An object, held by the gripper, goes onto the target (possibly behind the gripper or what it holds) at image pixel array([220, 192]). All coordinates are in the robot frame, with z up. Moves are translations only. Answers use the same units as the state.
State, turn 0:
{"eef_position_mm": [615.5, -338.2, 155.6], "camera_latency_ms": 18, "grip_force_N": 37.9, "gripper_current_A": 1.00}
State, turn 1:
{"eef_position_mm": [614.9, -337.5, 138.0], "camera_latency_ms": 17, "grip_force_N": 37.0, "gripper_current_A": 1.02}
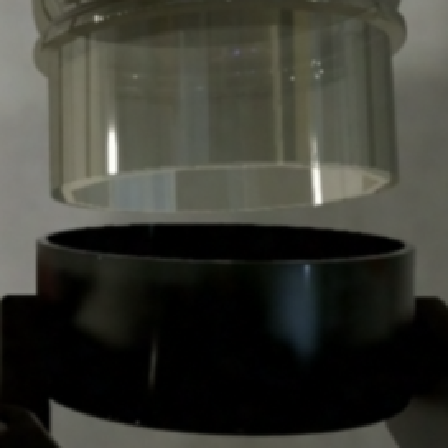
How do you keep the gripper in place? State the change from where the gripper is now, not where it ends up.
[0.0, 0.0, 0.0]

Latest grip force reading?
37.0 N

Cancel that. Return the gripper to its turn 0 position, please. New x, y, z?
[615.5, -338.2, 155.6]
